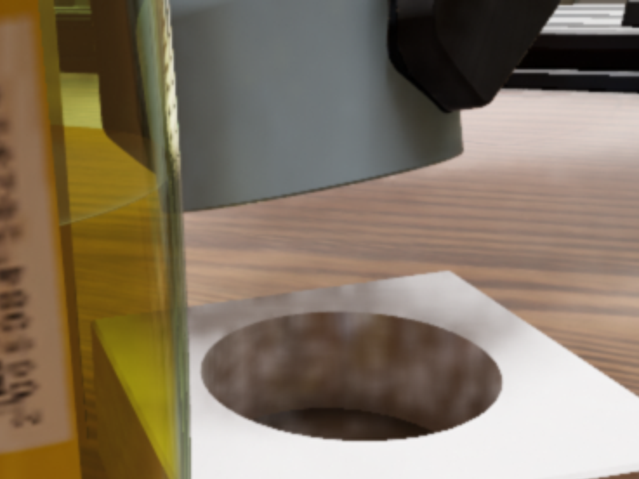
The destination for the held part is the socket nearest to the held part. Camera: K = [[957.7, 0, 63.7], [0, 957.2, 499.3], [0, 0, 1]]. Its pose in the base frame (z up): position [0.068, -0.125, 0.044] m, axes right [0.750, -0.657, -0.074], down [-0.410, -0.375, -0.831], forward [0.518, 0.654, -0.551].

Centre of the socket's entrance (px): [346, 368]
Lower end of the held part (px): [305, 182]
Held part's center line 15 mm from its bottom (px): [290, 44]
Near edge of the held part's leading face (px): [293, 196]
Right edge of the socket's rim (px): [501, 375]
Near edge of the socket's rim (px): [343, 440]
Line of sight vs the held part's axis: 86.3°
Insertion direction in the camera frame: [0.07, 0.83, 0.55]
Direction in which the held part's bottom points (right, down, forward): [0.20, 0.92, 0.32]
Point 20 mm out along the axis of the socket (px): [361, 213]
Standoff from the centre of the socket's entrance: 0.0236 m
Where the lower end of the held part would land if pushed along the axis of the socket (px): [294, 366]
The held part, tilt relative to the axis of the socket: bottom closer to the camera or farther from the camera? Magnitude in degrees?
Closer, 11.7°
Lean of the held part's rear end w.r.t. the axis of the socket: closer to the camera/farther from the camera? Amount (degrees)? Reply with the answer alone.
Farther, 11.7°
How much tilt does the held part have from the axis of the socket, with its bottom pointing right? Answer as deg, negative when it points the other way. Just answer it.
10.6
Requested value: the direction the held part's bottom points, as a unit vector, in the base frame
[-0.06, -0.27, -0.96]
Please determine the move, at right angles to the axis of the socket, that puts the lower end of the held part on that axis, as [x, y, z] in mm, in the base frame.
[3.8, -5.3, 0.0]
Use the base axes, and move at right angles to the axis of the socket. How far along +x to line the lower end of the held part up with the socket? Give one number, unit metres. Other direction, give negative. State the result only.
0.0038
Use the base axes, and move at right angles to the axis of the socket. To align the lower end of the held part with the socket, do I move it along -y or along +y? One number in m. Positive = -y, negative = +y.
0.0053
